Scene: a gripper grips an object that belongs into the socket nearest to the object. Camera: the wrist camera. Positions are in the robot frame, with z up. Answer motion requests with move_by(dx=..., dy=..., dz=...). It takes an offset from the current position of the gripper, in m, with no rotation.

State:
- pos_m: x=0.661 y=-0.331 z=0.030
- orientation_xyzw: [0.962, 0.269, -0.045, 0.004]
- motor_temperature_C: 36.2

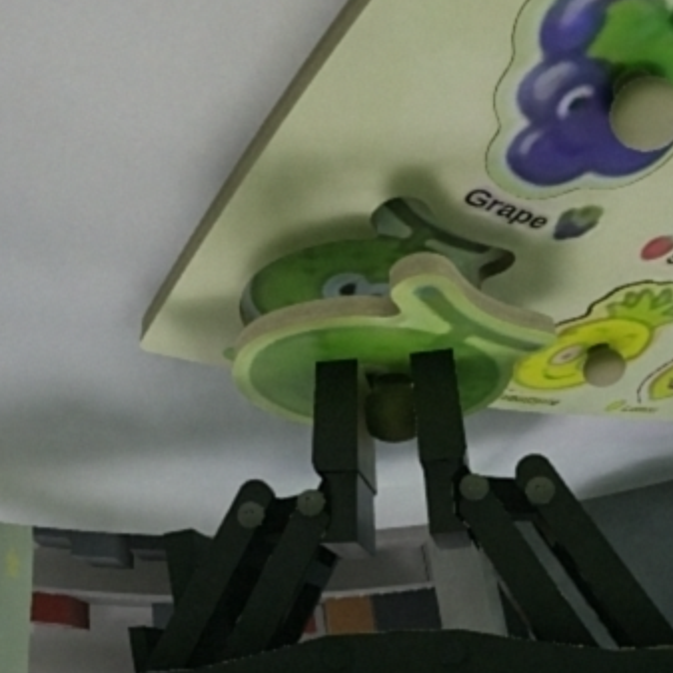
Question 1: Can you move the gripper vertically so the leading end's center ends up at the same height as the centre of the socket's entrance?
move_by(dx=0.000, dy=0.000, dz=-0.020)
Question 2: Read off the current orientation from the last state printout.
[0.962, 0.269, -0.045, 0.004]
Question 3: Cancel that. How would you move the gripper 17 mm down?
move_by(dx=0.000, dy=0.000, dz=-0.017)
